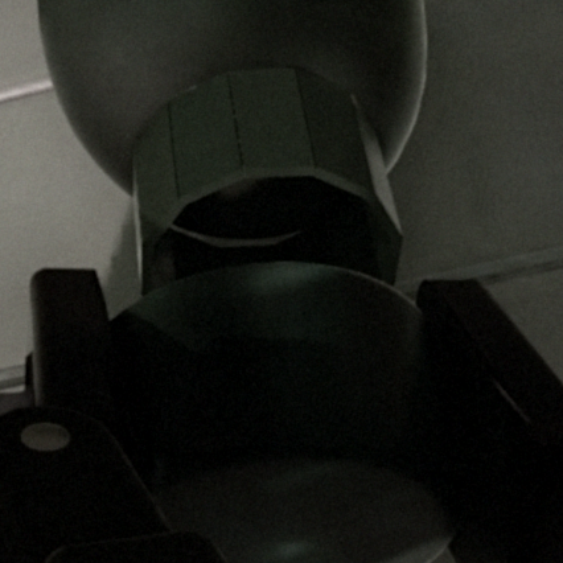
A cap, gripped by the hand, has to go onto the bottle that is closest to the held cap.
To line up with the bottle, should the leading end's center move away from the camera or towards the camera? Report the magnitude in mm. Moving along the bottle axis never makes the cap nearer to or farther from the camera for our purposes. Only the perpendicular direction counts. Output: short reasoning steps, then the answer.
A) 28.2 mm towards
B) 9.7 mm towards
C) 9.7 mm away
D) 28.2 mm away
Leading end at [257, 355], bottle at [269, 266]
Gap along the axis ≈ 23.3 mm
Pushed straight on, it lands at [235, 214]
Its miss has a component of 57.2 px towards the camera
Scale that way ≈ 5.91 px/mm
Offset = 57.2 / 5.91 = 9.7 mm
So: C

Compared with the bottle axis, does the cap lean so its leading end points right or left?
right

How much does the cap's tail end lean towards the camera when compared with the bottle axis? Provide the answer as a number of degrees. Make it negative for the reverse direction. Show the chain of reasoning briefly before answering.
If it were straight, the cap would be seen about 48° from end-on
It's seen about 54° from end-on
Its tail end leans 54 - 48 = 6° away from the camera, so its leading end points towards the camera
So: -6

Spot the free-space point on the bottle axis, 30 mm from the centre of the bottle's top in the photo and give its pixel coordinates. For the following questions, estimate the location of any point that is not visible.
[303, 452]

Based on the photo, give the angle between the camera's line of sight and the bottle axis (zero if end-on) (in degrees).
44

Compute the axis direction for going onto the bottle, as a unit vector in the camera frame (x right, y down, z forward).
[-0.02, -0.70, 0.71]

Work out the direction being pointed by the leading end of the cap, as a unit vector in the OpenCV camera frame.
[-0.02, -0.78, 0.62]
